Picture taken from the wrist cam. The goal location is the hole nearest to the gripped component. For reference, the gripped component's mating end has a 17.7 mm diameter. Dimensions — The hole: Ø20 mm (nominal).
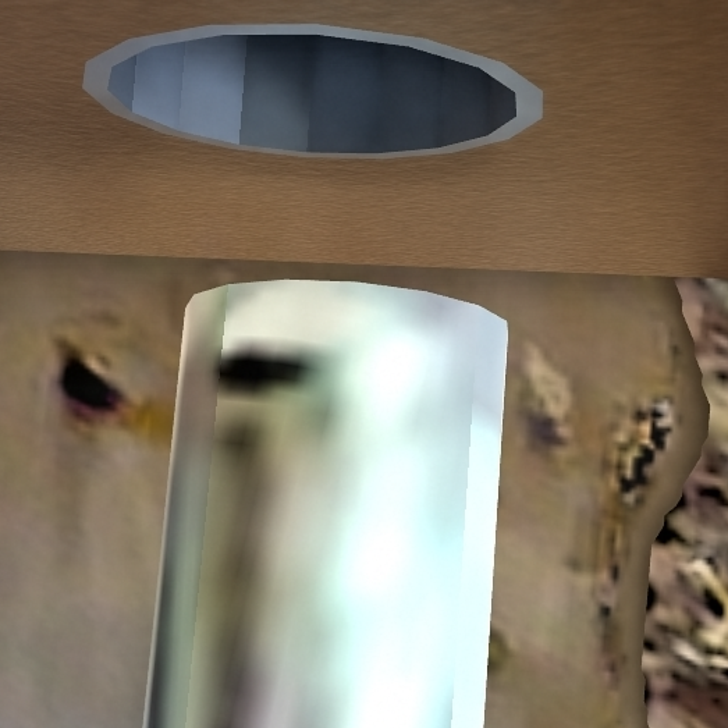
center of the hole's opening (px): (310, 103)
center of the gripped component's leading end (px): (345, 321)
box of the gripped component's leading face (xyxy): [185, 279, 507, 354]
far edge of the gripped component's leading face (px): (340, 352)
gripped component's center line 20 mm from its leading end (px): (315, 687)
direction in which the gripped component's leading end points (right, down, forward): [0.09, -0.98, 0.15]
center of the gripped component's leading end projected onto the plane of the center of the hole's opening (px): (358, 146)
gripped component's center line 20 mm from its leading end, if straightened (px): (319, 682)
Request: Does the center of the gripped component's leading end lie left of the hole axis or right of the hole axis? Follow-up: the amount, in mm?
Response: right, 2.7 mm
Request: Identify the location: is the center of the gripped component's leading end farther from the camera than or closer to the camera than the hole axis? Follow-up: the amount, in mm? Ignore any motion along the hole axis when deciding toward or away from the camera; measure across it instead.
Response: farther, 8.1 mm
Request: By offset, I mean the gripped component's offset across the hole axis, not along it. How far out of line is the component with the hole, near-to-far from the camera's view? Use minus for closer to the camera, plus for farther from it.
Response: +8.1 mm
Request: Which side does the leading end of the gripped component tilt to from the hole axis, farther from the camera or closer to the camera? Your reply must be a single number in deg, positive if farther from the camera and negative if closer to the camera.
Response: 6.5
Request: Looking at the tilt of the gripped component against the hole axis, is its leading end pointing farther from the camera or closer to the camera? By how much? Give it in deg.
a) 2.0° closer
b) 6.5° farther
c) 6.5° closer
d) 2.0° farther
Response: b
